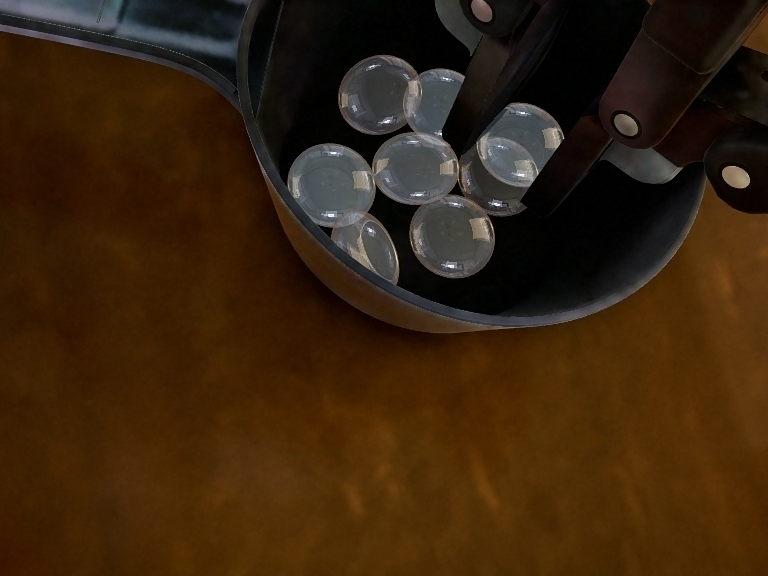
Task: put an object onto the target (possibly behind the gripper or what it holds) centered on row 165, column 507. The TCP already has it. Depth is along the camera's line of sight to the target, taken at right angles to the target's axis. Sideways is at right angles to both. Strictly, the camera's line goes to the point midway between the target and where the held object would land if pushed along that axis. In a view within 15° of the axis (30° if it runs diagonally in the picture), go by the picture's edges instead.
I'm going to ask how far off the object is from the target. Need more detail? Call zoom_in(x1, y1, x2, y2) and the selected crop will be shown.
zoom_in(450, 100, 580, 230)
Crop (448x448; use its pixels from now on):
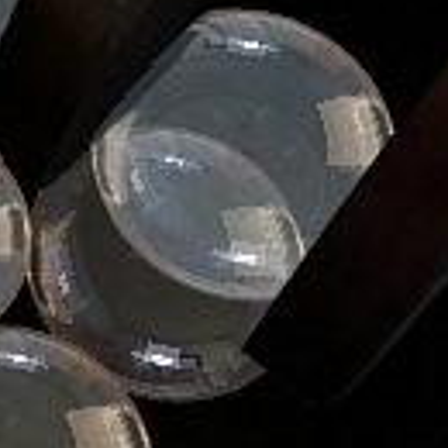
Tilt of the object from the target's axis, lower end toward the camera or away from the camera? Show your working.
If it were straight, the object would be seen about 35° from end-on
It's seen about 32° from end-on
Its tail end leans 35 - 32 = 3° toward the camera, so its lower end points away from the camera
Final answer: away
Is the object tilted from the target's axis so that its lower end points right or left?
right
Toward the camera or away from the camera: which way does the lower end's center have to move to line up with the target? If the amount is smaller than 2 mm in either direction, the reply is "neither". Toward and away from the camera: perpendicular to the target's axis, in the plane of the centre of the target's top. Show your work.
Lower end at (229, 179), target at (196, 224)
Gap along the axis ≈ 5.4 mm
Pushed straight on, it lands at (199, 218)
Its miss has a component of 6.0 px away from the camera
Scale that way ≈ 13.17 px/mm
Offset = 6.0 / 13.17 = 0.5 mm
Final answer: neither
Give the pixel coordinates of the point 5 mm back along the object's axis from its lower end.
(252, 141)
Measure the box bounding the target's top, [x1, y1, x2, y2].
[112, 144, 280, 305]
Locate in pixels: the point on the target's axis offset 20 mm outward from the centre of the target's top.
(317, 71)
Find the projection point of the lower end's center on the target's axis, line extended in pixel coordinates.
(227, 185)
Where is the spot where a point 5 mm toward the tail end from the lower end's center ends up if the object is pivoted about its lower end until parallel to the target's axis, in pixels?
(259, 142)
